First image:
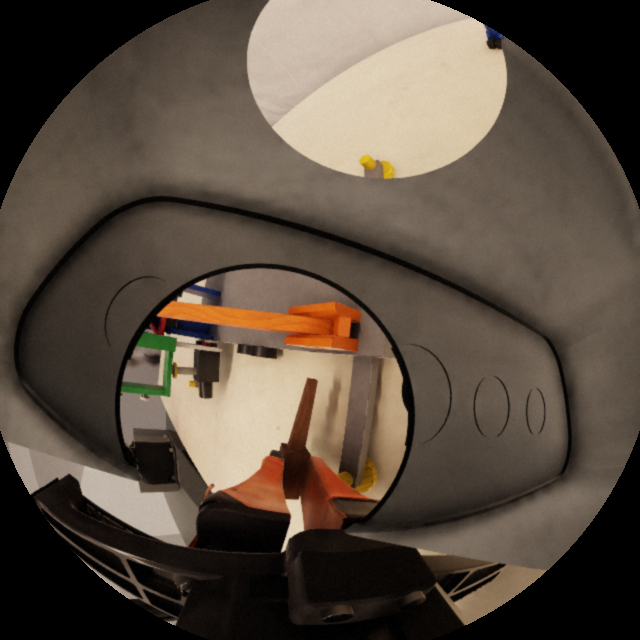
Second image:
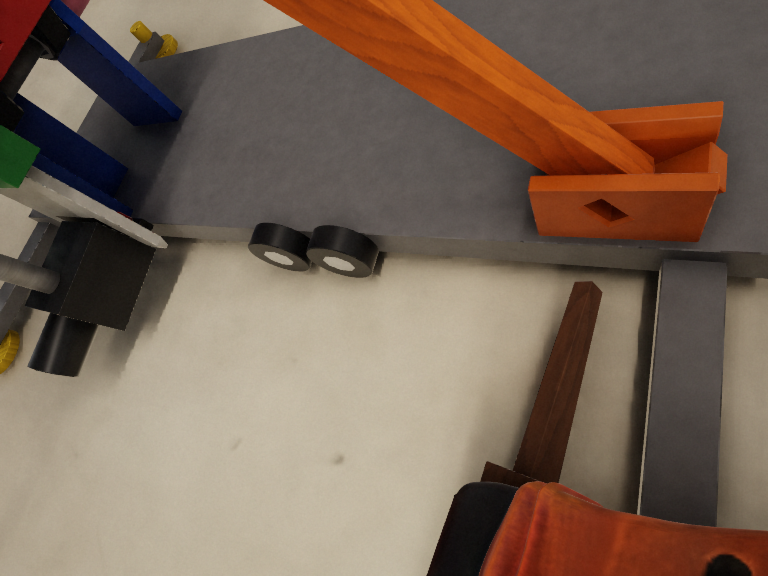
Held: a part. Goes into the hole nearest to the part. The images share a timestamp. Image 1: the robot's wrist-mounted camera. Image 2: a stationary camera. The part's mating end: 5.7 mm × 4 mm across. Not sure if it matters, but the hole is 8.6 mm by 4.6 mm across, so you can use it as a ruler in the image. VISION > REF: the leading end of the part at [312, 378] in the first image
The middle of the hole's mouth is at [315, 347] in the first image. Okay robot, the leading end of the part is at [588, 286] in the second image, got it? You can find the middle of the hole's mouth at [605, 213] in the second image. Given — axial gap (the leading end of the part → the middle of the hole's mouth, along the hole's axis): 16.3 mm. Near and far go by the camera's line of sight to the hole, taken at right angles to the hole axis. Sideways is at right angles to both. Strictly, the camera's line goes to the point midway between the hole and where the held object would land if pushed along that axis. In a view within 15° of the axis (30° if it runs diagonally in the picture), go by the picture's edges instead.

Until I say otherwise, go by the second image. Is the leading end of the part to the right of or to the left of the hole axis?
Left
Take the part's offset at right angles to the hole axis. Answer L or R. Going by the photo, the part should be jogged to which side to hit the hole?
R
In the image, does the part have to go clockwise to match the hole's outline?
No.
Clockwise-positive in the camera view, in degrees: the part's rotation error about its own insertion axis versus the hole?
13.2°
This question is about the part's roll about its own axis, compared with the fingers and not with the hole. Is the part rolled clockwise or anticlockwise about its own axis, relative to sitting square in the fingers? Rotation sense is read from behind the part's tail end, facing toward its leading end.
Clockwise
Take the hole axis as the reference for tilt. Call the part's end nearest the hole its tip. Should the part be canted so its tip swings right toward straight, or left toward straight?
Left
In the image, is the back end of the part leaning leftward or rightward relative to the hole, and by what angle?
Leftward, 6.9°
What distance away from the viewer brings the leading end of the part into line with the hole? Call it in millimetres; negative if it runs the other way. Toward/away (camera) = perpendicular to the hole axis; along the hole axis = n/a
-1.6
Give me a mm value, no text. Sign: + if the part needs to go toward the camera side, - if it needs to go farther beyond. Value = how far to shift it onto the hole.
1.6
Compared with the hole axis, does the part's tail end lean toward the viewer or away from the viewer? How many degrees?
Toward, 4.4 degrees
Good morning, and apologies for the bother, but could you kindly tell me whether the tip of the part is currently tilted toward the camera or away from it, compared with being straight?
Away
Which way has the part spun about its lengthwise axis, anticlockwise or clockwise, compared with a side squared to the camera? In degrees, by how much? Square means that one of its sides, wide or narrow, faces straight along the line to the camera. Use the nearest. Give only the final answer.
Anticlockwise, 31.7 degrees
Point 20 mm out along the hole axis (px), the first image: [311, 386]
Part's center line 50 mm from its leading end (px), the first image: [292, 463]
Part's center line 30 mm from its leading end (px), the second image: [549, 427]
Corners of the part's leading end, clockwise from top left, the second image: [573, 280], [592, 280], [603, 291], [585, 292]
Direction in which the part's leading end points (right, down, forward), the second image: [0.38, -0.88, 0.30]
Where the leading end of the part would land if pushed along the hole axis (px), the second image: [597, 216]
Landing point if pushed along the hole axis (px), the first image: [315, 347]
